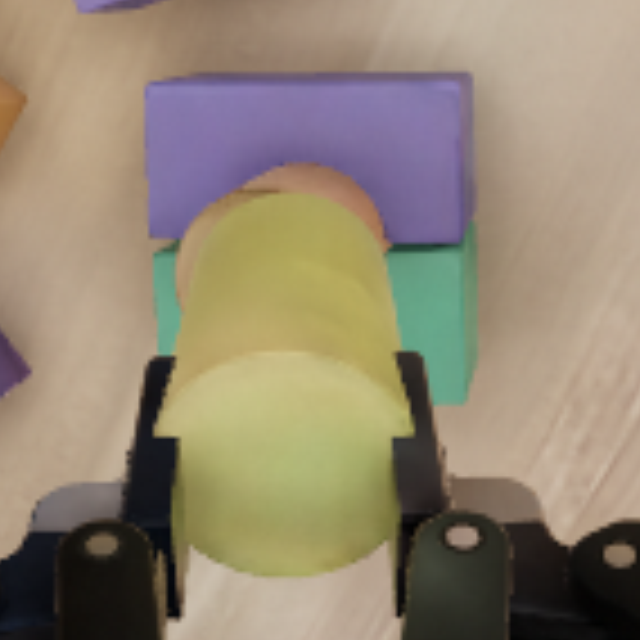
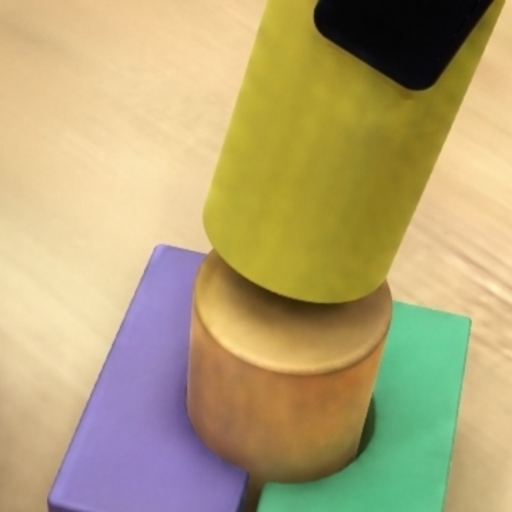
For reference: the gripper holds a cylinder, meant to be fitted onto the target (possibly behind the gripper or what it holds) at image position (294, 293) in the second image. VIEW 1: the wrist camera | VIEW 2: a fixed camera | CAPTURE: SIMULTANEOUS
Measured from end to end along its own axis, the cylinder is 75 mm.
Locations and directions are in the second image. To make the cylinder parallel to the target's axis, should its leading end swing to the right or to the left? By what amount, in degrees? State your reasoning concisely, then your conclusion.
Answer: Leading end at (296, 238)
30 mm back along its center line: (343, 112)
If it were straight, that would be at (313, 125)
The difference has a component of 28.1 px to the right
At about 5.56 px/mm, that's 28.1 / 5.56 = 5.1 mm
Its rear end leans asin(5.1 / 30) = 10° that way, so its leading end points to the left
Answer: 10 degrees right

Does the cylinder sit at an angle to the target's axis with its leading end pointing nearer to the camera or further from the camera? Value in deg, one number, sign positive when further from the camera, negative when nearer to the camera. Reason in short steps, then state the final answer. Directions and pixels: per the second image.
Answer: If it were straight, the cylinder would be seen about 43° from end-on
It's seen about 54° from end-on
Its rear end leans 54 - 43 = 11° further from the camera, so its leading end points nearer to the camera
Answer: -11

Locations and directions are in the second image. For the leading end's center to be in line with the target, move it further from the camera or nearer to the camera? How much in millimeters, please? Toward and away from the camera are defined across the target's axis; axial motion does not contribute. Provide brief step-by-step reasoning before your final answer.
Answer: The second image: leading end at (296, 238), target at (294, 293)
The first image: leading end at (290, 282), target at (262, 283)
Let g be the gap along the axis, d the offset away from the second image's camera, and s the offset to the right in the second image
s ≈ -1.3 mm
In the second image it looks 10.6 mm out along the axis: 0.65 g + 0.76 d = 10.6
In the first image it looks -4.2 mm out along the axis: 0.34 g - 0.76 d + 0.56 s = -4.2
Solving: g = 7.2 mm, d = 7.8 mm
Answer: 7.8 mm nearer
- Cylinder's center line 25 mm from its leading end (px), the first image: (288, 334)
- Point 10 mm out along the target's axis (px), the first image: (249, 295)
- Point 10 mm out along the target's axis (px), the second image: (299, 259)
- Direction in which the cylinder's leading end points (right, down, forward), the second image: [-0.31, 0.72, 0.62]
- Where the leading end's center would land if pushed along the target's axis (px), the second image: (292, 263)
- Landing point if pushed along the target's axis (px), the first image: (298, 274)

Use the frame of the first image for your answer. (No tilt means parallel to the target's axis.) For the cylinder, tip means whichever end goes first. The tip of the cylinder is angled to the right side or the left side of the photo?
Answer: It is angled to the left side.

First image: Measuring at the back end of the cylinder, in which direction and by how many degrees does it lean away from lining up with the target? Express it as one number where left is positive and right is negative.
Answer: -12°

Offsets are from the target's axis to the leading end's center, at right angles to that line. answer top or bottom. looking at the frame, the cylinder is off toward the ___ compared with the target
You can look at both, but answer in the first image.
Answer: top

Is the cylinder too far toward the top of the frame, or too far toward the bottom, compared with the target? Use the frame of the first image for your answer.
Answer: Too far toward the top
